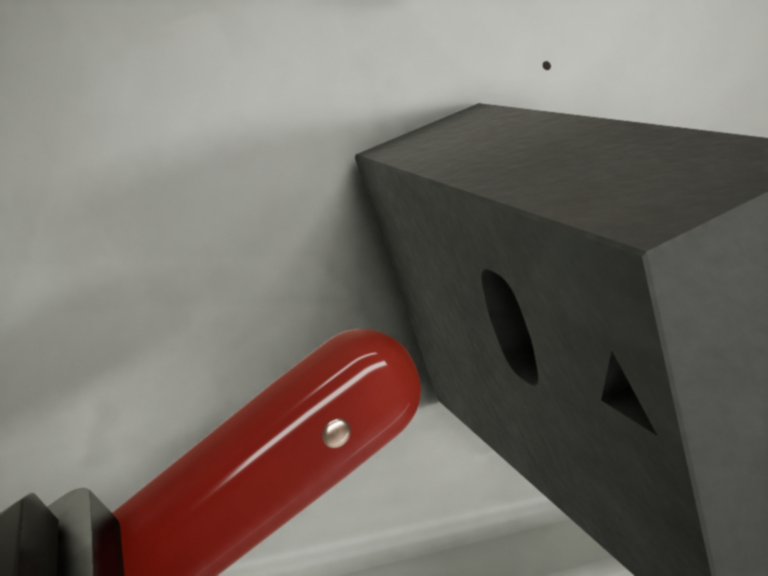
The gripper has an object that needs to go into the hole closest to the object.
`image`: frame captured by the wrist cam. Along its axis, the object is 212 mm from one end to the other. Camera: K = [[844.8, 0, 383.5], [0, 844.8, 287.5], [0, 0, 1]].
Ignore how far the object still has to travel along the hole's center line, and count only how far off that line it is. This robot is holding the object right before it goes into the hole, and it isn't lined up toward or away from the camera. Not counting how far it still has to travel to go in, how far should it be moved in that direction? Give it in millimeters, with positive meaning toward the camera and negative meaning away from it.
-4.9 mm
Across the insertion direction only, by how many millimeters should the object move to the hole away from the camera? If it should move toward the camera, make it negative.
+4.9 mm
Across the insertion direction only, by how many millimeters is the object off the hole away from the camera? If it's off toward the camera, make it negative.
-4.9 mm
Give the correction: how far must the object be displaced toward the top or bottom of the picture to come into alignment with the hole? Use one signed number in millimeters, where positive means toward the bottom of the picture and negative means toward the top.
+3.5 mm
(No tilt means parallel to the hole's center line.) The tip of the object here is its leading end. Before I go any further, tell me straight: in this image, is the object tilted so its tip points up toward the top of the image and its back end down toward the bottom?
Yes
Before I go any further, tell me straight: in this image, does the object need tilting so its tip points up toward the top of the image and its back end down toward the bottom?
No
